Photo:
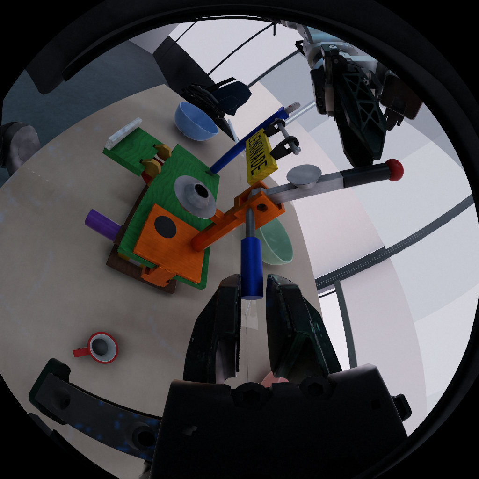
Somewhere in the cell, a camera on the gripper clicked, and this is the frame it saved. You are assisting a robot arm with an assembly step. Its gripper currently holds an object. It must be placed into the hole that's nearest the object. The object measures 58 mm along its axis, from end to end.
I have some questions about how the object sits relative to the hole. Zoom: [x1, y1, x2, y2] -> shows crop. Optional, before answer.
[200, 180, 300, 280]
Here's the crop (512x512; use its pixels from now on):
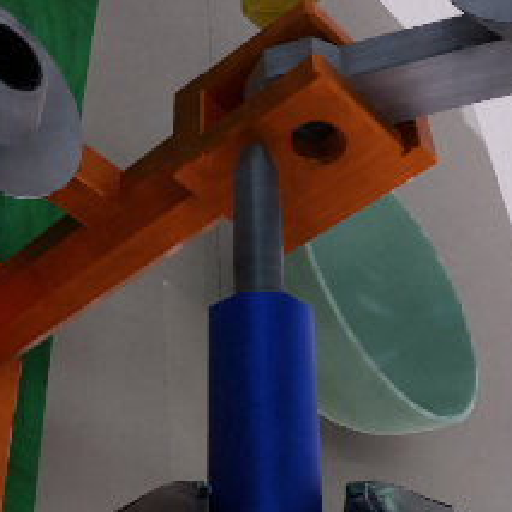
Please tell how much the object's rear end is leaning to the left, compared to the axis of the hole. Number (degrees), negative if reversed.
1
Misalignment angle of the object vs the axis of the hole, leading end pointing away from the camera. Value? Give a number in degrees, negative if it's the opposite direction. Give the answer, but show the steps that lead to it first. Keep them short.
Leading end at (254, 151)
30 mm back along its center line: (260, 358)
If it were straight, that would be at (261, 333)
The difference has a component of 28.4 px further from the camera
At about 5.29 px/mm, that's 28.4 / 5.29 = 5.4 mm
Its rear end leans asin(5.4 / 30) = 10° that way, so its leading end points nearer to the camera
Answer: -10
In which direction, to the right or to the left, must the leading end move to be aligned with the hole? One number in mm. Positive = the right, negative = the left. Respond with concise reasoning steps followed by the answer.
Leading end at (254, 151), hole at (315, 143)
Gap along the axis ≈ 0.9 mm
Pushed straight in, it lands at (254, 146)
Its miss has a component of 60.8 px to the left
Scale that way ≈ 7.63 px/mm
Offset = 60.8 / 7.63 = 8.0 mm
Answer: 8.0
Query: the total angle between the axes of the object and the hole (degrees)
10
